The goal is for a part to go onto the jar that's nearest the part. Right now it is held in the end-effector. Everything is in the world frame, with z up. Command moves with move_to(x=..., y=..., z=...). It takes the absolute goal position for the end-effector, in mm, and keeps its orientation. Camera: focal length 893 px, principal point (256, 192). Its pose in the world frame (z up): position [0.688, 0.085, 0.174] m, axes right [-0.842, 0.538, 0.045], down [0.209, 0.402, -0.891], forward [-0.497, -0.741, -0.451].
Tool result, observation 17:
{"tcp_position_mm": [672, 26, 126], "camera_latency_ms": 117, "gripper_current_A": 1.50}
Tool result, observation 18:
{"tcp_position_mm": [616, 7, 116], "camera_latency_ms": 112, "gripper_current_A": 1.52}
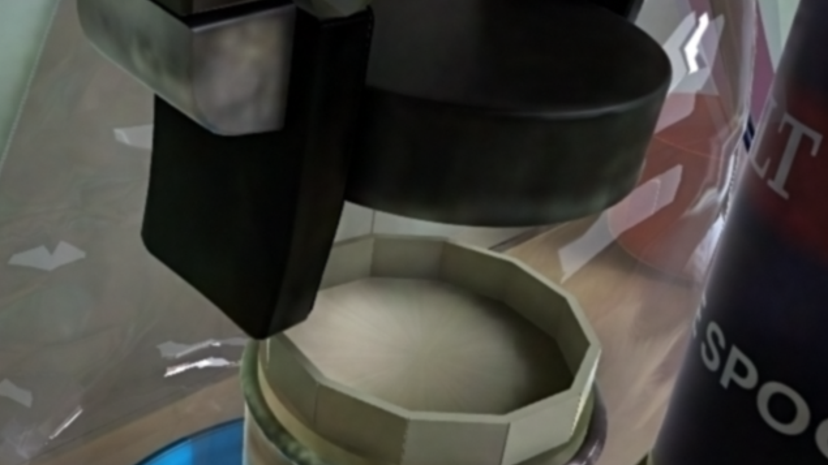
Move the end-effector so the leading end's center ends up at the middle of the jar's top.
move_to(x=614, y=10, z=89)
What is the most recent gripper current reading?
1.52 A
